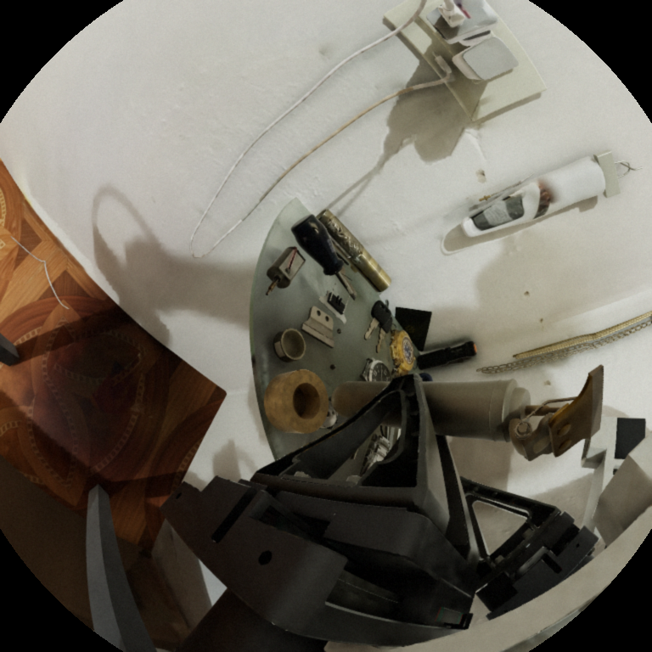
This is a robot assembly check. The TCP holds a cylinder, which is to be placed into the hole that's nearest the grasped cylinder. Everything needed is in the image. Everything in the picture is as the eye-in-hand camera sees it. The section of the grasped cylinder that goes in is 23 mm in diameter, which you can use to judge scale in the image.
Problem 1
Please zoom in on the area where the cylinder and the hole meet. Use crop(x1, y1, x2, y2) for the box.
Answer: crop(260, 340, 390, 470)
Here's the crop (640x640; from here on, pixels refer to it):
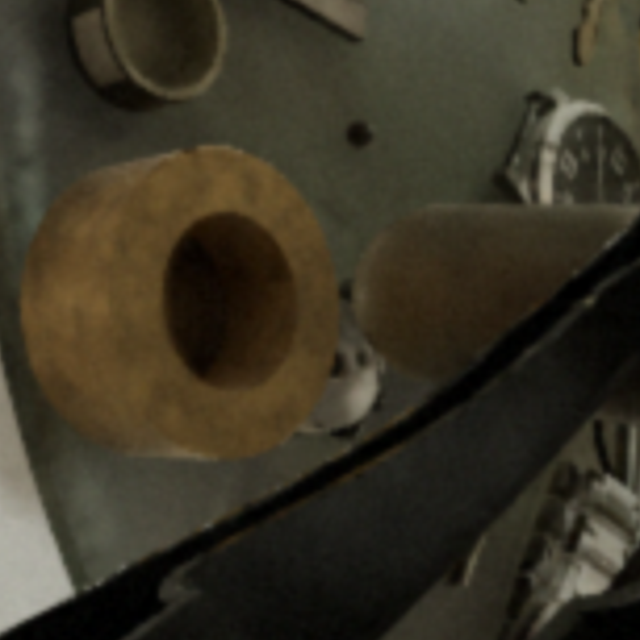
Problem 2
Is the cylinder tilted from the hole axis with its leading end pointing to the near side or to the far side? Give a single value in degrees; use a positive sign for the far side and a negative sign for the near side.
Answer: +16
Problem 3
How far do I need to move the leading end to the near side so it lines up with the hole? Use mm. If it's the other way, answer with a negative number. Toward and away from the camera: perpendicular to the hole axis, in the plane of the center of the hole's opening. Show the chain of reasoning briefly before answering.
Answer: Leading end at (412, 290), hole at (233, 301)
Gap along the axis ≈ 17.6 mm
Pushed straight in, it lands at (313, 301)
Its miss has a component of 79.4 px to the far side
Scale that way ≈ 5.28 px/mm
Offset = 79.4 / 5.28 = 15.0 mm
Answer: +15.0
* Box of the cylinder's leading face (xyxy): [350, 217, 470, 362]
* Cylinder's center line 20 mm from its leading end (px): (512, 302)
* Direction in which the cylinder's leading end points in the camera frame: [-0.53, 0.15, 0.83]
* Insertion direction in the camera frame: [-0.73, 0.26, 0.63]
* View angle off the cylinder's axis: 36 deg
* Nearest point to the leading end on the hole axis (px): (333, 291)
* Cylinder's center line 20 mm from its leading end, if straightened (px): (541, 273)
